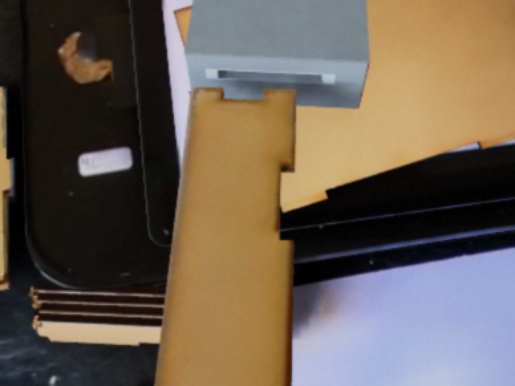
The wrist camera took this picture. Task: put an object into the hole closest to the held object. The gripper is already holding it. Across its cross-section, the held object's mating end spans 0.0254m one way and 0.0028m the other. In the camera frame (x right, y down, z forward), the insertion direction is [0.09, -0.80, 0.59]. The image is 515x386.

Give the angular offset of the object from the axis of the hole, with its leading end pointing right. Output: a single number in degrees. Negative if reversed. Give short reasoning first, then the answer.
Leading end at [243, 90]
50 mm back along its center line: [228, 309]
If it were straight, that would be at [223, 304]
The difference has a component of 5.0 px right
At about 5.12 px/mm, that's 5.0 / 5.12 = 1.0 mm
Its tail end leans asin(1.0 / 50) = 1° that way, so its leading end points left
=> -1
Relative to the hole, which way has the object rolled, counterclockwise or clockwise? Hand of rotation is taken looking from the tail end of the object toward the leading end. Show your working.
Across its leading end, its midline runs from [191, 89] to [296, 91]
Matched to the hole, that would run from [191, 88] to [296, 92]
So it's rolled about 2° counterclockwise
=> Counterclockwise
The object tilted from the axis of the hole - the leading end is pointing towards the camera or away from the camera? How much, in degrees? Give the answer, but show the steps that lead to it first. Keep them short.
If it were straight, the object would be seen about 56° from end-on
It's seen about 60° from end-on
Its tail end leans 60 - 56 = 4° away from the camera, so its leading end points towards the camera
=> 4° towards
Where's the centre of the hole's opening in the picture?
[269, 76]
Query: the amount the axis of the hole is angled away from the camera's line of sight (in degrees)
54
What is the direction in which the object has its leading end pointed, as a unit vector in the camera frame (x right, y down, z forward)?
[0.07, -0.85, 0.53]
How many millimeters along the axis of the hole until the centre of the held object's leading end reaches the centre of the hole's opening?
5.4 mm
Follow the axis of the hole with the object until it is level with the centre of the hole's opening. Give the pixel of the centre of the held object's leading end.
[245, 72]
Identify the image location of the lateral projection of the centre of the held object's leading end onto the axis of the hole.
[268, 94]
